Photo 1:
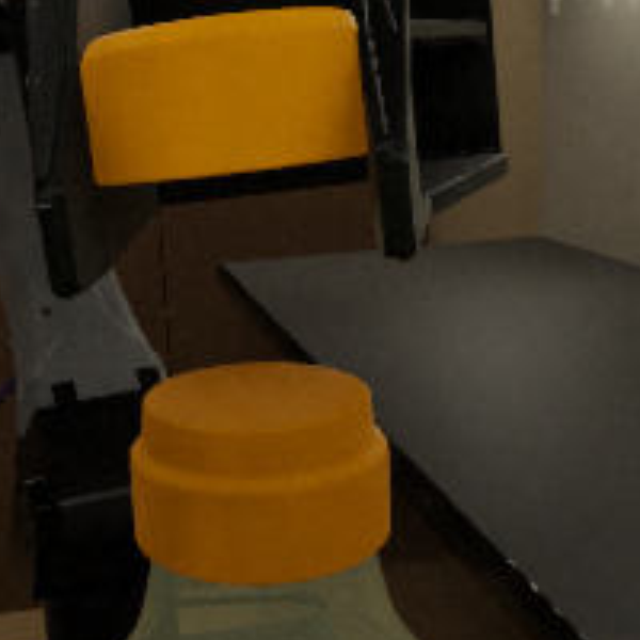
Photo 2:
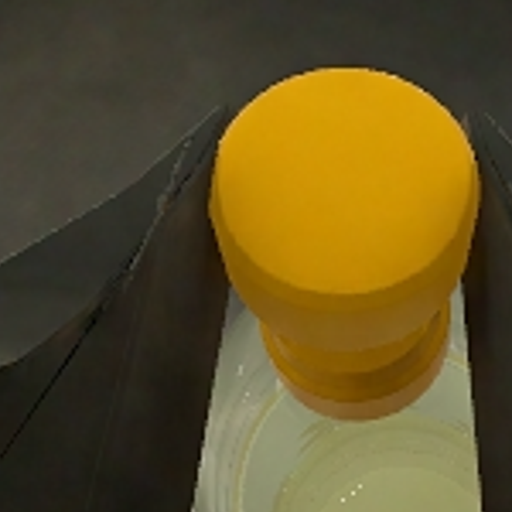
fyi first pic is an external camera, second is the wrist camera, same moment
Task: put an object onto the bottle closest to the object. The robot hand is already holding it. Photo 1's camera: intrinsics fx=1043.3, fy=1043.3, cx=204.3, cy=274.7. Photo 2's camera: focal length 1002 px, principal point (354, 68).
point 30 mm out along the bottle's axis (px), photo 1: (241, 138)

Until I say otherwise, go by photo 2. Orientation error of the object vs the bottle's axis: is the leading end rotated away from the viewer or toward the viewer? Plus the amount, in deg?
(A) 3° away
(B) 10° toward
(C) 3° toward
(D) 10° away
A

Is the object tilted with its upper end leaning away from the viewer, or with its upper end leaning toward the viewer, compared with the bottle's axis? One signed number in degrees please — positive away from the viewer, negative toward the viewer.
-3
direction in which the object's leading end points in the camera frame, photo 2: [0.01, 0.55, 0.84]

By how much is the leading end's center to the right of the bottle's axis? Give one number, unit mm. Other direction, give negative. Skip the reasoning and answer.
+0.6

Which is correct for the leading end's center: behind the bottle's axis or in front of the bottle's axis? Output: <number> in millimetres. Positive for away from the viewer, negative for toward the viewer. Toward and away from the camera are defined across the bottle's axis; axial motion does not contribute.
-3.4

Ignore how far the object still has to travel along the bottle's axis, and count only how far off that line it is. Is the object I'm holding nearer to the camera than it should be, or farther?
It's nearer than it should be.
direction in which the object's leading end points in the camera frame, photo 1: [0.12, 0.98, 0.13]
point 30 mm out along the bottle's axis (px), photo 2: (335, 194)
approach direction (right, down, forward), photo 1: [0.06, 0.98, 0.19]
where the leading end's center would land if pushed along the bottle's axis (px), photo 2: (358, 308)

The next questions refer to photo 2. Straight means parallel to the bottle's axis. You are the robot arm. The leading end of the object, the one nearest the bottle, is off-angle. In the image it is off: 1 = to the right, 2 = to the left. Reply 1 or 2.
2

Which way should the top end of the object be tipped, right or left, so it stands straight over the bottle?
It should be tipped left.
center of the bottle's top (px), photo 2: (351, 288)
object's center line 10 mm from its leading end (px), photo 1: (224, 81)
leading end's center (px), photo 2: (345, 229)
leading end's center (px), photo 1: (234, 167)
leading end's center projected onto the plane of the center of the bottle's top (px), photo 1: (246, 383)
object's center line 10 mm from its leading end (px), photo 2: (344, 195)
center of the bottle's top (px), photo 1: (254, 391)
